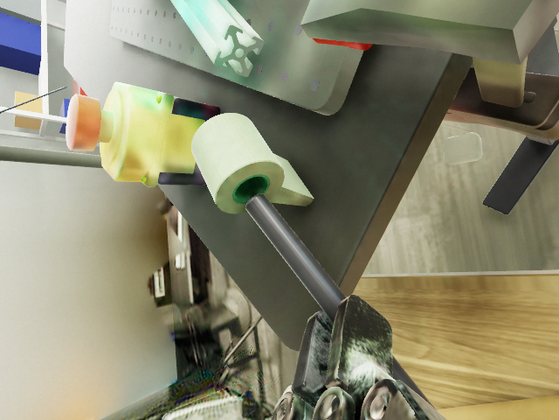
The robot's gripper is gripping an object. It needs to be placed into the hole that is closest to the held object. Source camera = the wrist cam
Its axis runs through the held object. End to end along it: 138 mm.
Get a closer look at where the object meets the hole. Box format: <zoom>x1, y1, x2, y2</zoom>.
<zoom>190, 170, 310, 290</zoom>
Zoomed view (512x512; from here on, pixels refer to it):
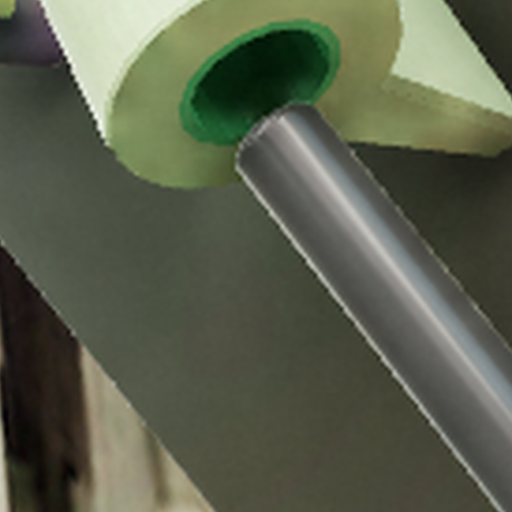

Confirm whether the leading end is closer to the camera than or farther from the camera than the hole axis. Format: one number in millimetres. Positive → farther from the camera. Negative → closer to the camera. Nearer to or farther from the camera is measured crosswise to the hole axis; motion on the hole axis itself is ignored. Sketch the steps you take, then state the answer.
Leading end at [269, 128], hole at [261, 85]
Gap along the axis ≈ 2.6 mm
Pushed straight in, it lands at [260, 110]
Its miss has a component of 21.7 px farther from the camera
Scale that way ≈ 5.15 px/mm
Offset = 21.7 / 5.15 = 4.2 mm
Final answer: 4.2

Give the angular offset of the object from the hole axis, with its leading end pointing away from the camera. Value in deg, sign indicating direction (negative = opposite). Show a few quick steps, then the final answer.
If it were straight, the object would be seen about 57° from end-on
It's seen about 71° from end-on
Its back end leans 71 - 57 = 14° farther from the camera, so its leading end points closer to the camera
Final answer: -14

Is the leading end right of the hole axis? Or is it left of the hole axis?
left

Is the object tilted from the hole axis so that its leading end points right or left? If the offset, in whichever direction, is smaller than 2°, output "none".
left

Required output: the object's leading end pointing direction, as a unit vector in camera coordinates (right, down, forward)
[-0.61, -0.75, 0.25]

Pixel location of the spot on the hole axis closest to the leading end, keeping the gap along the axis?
[271, 102]

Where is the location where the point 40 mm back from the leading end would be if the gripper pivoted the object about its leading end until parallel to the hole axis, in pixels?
[441, 436]
